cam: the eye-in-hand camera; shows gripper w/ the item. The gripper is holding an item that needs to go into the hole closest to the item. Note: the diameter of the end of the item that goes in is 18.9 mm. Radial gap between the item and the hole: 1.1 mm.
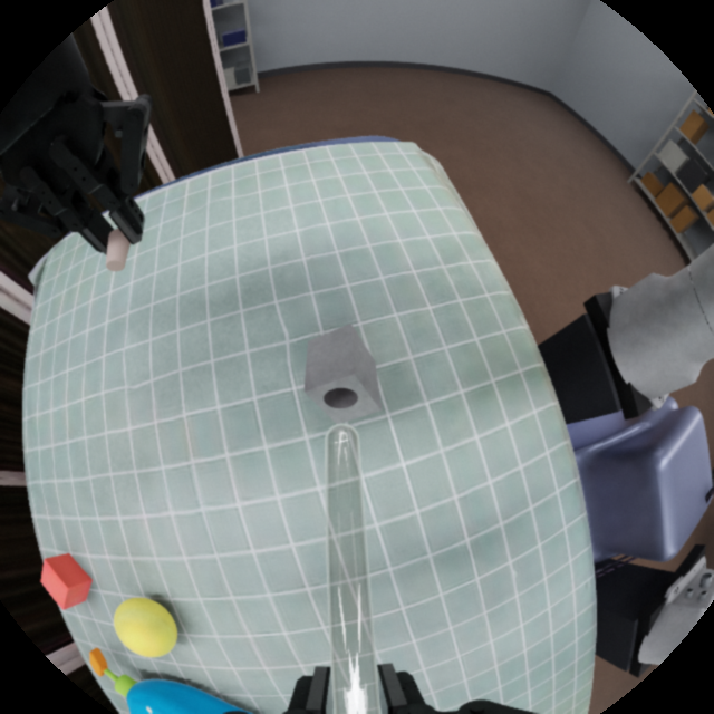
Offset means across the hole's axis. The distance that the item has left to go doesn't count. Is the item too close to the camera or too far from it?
Too close

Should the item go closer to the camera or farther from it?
Farther

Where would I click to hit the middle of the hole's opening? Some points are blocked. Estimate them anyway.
(340, 398)

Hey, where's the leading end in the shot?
(341, 426)

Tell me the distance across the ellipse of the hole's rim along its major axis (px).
34 px

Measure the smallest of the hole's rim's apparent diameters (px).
20 px

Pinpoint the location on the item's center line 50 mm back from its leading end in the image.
(345, 511)

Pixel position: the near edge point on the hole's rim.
(340, 387)

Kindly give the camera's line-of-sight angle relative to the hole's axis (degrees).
53°

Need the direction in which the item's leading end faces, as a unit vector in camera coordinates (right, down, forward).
[-0.06, -0.71, 0.71]

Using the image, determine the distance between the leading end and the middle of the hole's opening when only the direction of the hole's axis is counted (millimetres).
21.1 mm

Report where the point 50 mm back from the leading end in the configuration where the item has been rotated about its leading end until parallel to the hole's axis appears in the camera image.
(345, 511)

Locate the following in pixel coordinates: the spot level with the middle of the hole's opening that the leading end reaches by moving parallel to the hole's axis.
(340, 396)

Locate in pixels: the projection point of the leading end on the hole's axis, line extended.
(341, 427)
